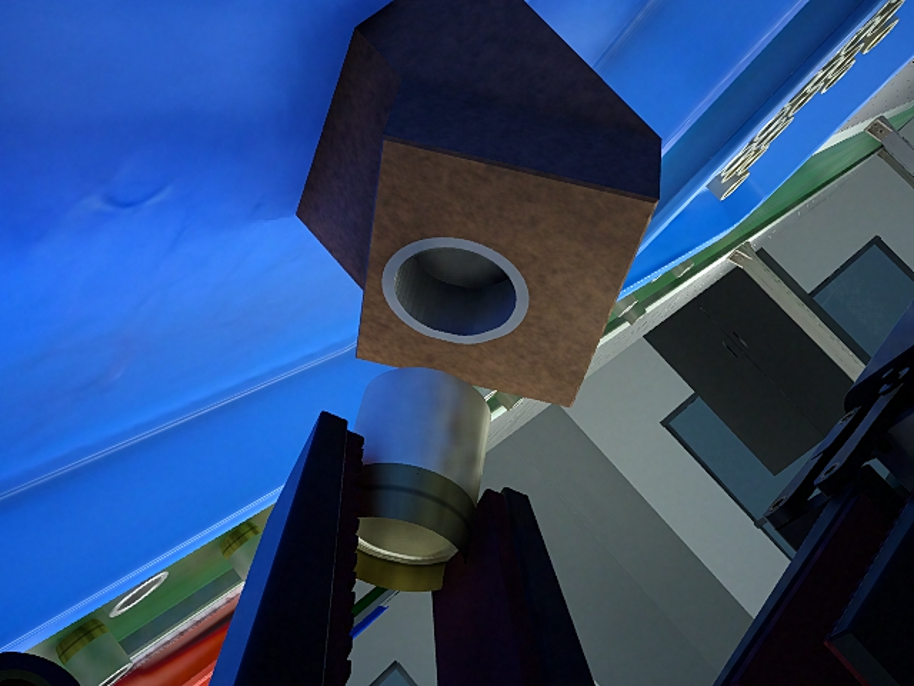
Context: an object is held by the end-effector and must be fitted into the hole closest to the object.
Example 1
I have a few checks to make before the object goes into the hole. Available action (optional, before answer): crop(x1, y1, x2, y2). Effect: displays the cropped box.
crop(270, 130, 720, 580)
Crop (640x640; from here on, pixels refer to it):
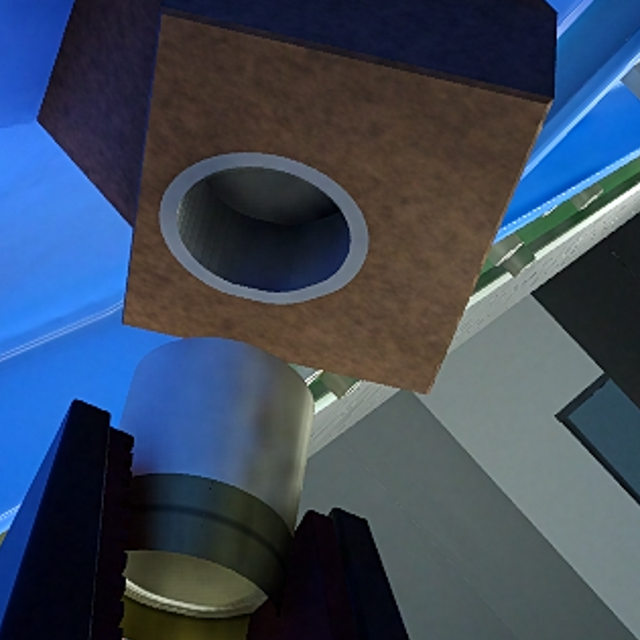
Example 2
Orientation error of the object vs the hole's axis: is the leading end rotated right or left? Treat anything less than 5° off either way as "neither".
neither
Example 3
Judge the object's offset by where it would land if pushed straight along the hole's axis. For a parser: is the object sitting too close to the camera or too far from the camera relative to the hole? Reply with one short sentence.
It is too far from the camera.
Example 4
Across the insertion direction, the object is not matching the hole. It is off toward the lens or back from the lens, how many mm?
Back from the lens, 3.0 mm.
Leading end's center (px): (223, 395)
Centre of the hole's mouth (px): (263, 232)
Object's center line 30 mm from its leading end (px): (176, 606)
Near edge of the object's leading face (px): (237, 338)
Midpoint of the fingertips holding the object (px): (182, 555)
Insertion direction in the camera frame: [0.16, -0.74, 0.65]
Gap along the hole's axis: 26.3 mm
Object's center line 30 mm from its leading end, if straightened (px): (174, 605)
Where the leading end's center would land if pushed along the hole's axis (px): (258, 246)
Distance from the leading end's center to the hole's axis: 3.0 mm
